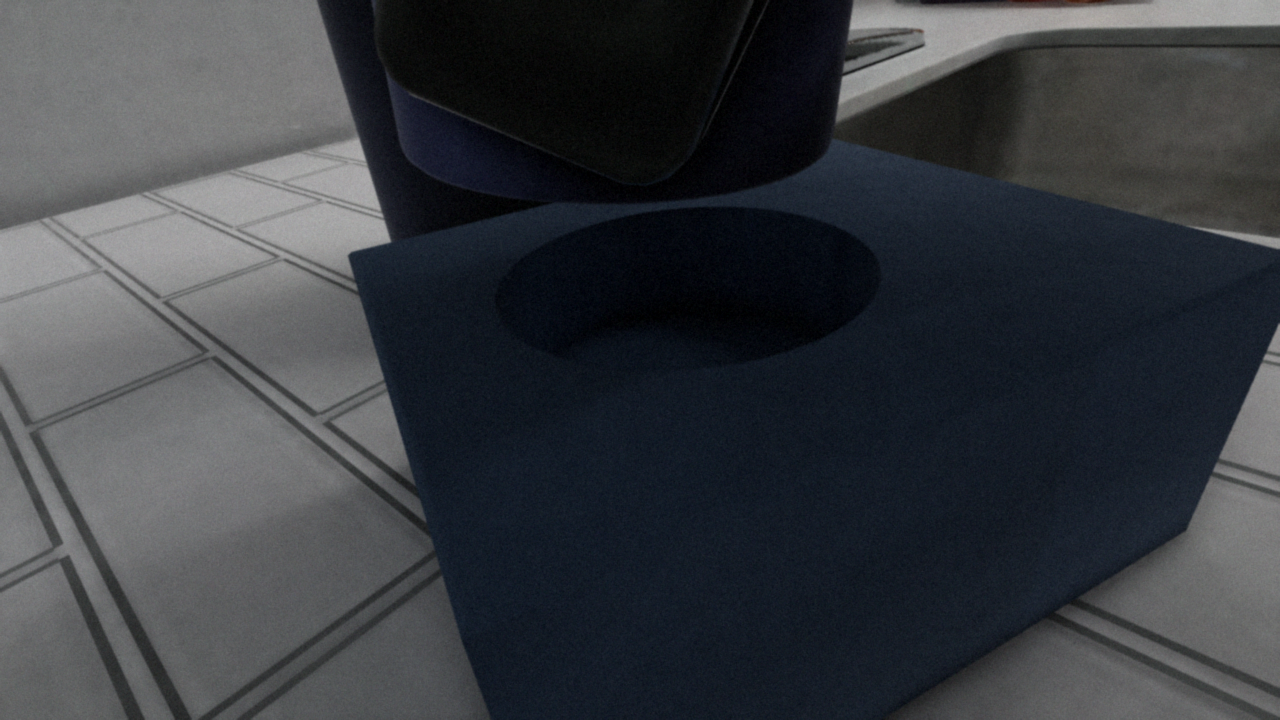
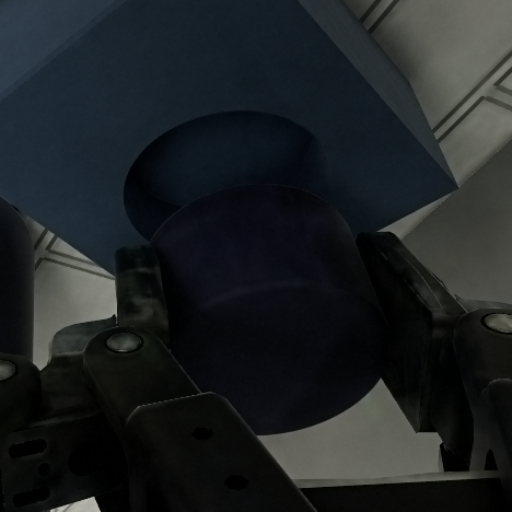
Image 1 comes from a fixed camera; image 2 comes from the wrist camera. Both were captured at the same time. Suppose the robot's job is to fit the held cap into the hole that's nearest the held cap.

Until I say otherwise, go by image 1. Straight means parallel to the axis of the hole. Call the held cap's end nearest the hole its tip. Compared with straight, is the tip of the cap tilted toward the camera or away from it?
The tip is tilted 2° away from the camera.
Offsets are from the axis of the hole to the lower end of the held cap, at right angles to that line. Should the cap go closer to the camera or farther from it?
Farther
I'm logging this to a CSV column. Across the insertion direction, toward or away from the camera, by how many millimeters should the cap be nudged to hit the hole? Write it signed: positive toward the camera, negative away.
-0.8
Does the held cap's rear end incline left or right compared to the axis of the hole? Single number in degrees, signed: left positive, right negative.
-5
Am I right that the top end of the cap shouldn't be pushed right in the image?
Yes
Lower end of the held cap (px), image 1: (618,136)
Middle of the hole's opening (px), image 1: (682,269)
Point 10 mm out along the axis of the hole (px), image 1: (676,184)
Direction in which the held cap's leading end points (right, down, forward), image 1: [0.01, 0.84, 0.54]
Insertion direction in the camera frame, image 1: [0.10, 0.85, 0.52]
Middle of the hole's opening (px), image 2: (225,191)
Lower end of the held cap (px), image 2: (245,263)
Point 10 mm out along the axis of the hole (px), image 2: (232,225)
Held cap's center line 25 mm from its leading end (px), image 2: (269,358)
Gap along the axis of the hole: 15.8 mm
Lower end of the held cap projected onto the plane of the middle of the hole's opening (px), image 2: (234,208)
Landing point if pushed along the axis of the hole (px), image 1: (634,277)
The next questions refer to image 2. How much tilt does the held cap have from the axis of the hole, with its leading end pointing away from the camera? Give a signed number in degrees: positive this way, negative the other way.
5
